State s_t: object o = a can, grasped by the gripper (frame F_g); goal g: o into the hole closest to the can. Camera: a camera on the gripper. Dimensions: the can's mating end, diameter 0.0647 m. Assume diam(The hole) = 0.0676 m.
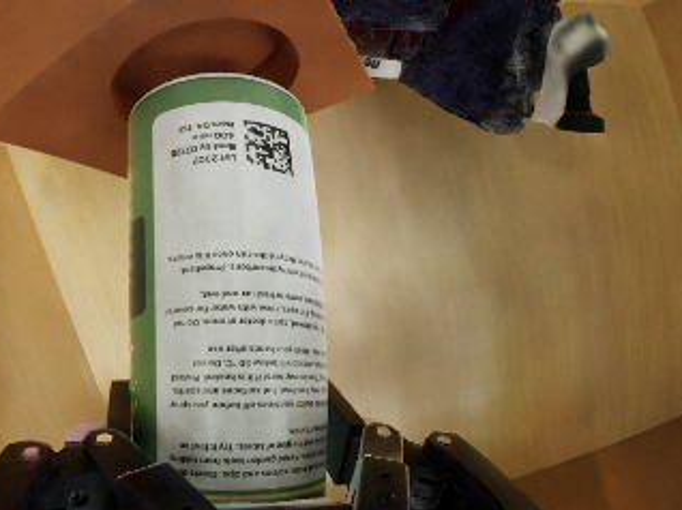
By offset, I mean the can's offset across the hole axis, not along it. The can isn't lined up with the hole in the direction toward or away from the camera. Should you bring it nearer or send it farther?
Nearer

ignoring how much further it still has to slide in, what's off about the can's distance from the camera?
it's too far

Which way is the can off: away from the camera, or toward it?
away

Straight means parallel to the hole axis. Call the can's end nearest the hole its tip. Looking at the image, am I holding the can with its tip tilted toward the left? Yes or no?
No
